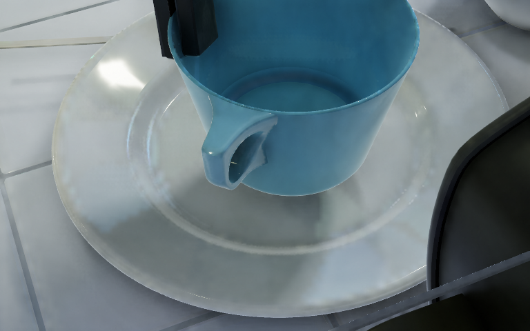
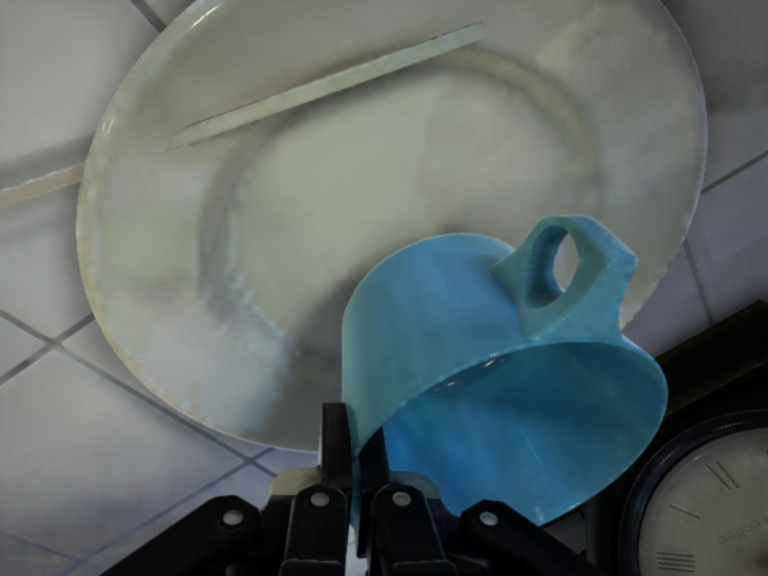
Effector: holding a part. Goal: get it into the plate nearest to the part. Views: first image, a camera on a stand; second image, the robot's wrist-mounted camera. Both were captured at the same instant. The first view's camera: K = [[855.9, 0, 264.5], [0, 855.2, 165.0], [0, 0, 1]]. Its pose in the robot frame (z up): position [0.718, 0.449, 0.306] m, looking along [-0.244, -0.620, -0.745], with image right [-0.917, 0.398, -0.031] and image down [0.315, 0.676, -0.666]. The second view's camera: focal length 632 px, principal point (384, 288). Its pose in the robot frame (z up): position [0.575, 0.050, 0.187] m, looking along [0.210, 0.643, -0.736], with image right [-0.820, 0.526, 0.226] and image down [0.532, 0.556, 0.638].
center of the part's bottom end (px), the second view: (437, 310)
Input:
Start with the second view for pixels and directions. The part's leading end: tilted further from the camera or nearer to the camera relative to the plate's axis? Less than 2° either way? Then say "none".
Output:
none
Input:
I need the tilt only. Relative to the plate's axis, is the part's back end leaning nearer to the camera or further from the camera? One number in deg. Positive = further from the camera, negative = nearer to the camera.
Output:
1
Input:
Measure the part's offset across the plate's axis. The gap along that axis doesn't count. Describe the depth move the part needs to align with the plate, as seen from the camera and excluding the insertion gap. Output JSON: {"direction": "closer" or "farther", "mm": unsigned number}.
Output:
{"direction": "closer", "mm": 19}
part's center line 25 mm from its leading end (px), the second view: (461, 360)
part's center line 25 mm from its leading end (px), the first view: (291, 97)
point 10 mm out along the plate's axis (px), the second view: (425, 286)
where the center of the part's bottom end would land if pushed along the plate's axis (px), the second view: (434, 301)
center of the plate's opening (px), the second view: (417, 267)
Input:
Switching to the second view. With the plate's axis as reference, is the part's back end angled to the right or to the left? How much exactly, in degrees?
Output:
1° right
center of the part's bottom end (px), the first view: (290, 137)
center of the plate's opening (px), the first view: (280, 116)
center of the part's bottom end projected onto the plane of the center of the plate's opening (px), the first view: (290, 144)
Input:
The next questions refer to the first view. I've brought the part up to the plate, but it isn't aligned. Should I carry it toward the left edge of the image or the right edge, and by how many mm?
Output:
The left edge, 4 mm
